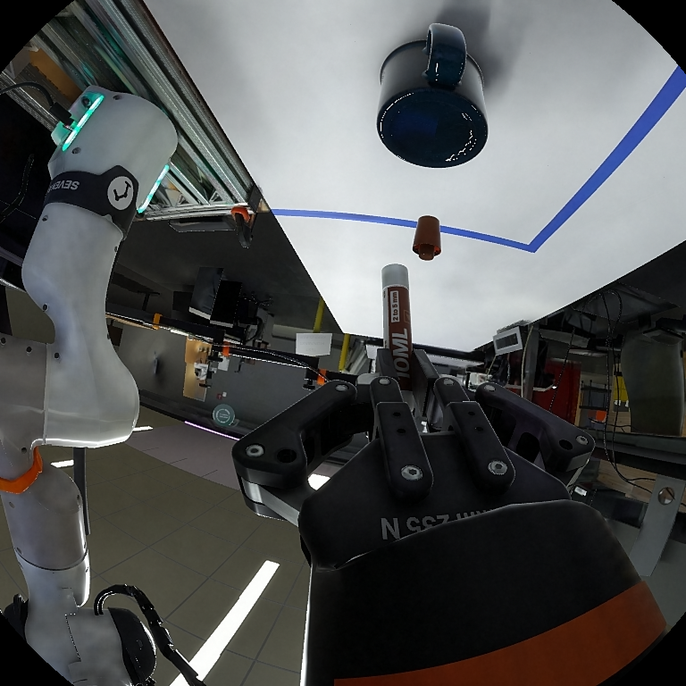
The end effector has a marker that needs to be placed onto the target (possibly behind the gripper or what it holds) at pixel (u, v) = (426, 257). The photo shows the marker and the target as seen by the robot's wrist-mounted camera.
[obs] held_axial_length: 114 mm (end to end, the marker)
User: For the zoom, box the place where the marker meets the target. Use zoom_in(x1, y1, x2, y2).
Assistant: zoom_in(330, 220, 440, 330)
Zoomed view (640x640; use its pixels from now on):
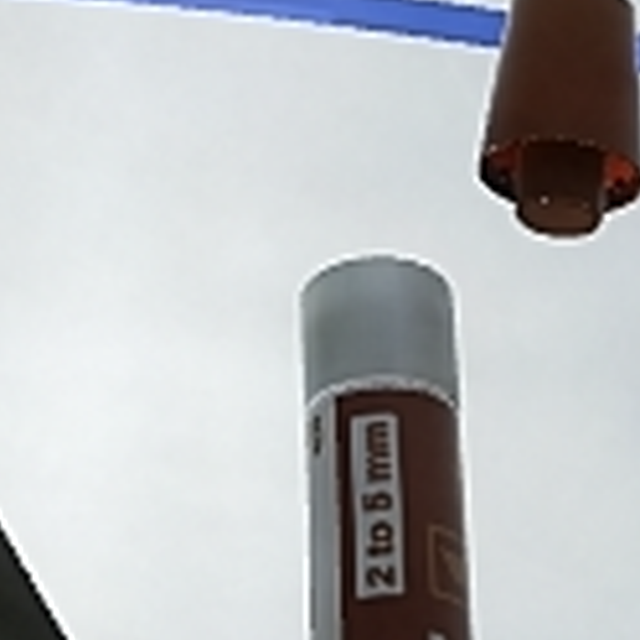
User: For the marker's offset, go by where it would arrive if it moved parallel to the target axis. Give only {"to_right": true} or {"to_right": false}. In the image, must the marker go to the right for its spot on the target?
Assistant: {"to_right": true}
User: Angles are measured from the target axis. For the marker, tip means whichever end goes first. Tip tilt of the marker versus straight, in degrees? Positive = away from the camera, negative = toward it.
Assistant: +10°
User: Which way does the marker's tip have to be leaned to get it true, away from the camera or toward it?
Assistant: Toward
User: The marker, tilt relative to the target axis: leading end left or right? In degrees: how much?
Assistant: Left, 9°
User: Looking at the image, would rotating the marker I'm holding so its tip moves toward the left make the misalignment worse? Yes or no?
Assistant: Yes
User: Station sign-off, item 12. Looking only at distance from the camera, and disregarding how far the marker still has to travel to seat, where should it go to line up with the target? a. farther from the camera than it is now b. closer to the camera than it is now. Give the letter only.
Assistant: b
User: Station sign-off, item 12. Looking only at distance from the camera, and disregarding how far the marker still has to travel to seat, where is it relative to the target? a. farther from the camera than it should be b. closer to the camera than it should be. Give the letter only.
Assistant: a
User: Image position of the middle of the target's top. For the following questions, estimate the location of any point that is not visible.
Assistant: [557, 221]
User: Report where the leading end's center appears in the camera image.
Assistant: [376, 297]
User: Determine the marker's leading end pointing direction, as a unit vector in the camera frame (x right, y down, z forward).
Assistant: [0.03, -0.95, 0.32]
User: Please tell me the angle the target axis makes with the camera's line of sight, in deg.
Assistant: 64°
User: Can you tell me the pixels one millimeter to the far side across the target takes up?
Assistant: 4.0
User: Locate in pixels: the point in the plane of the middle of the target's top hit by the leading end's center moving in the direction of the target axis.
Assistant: [382, 244]
